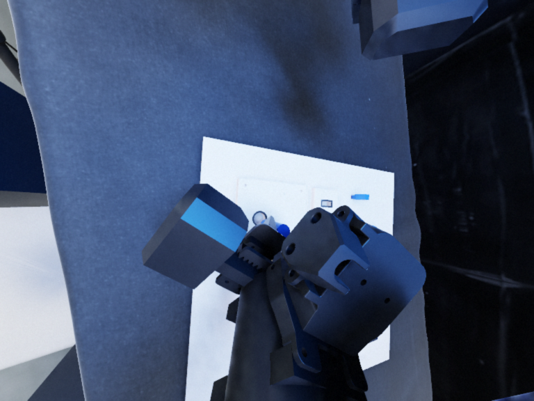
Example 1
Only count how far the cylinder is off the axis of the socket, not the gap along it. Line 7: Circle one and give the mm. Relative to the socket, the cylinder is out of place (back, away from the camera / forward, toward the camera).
Back, away from the camera, 3.0 mm

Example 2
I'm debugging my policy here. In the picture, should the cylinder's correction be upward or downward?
Upward
